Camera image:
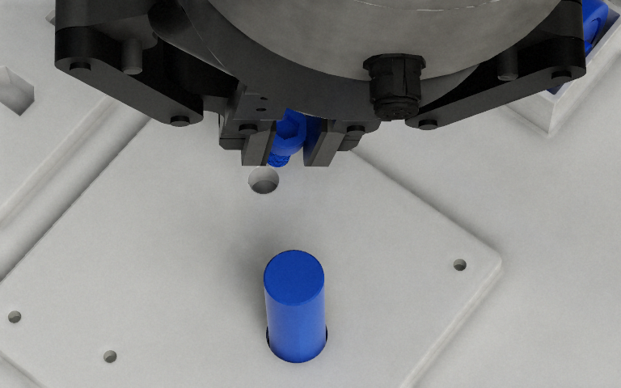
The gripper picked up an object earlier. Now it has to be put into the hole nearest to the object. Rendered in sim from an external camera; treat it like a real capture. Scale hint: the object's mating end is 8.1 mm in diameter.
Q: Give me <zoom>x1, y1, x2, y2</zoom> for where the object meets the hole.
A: <zoom>210, 60, 370, 220</zoom>
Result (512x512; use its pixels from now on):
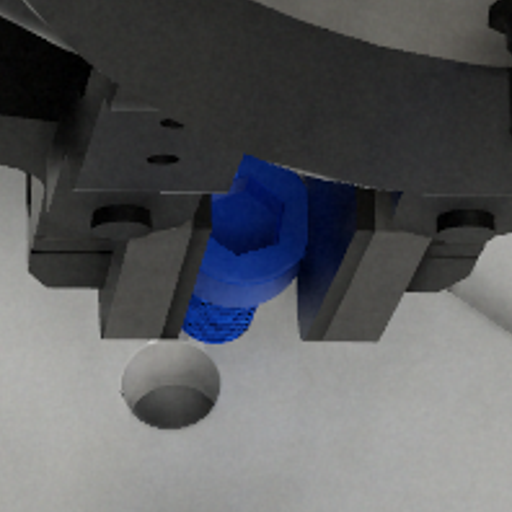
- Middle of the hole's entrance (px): (170, 383)
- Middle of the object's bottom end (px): (211, 303)
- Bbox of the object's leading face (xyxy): [168, 260, 255, 345]
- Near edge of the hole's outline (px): (173, 427)
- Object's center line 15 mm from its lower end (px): (228, 257)
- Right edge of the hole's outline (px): (219, 380)
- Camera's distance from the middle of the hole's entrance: 56.4 cm
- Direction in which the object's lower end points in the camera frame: [-0.12, 0.25, 0.96]
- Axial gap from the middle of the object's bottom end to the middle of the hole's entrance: 2.5 mm
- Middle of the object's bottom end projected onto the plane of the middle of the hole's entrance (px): (212, 315)

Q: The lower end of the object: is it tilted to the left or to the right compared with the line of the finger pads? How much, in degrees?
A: 0 deg

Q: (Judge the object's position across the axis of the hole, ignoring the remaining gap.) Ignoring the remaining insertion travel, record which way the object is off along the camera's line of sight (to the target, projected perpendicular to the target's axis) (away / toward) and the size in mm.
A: Away, 6.7 mm

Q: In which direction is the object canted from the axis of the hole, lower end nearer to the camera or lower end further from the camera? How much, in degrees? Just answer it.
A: 11 deg further

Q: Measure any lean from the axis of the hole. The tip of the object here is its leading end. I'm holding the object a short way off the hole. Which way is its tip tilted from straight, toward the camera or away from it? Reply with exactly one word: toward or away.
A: away

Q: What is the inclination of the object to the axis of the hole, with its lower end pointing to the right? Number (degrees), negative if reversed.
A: -7

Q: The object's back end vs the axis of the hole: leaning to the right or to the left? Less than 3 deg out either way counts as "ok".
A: Right
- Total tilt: 13 deg
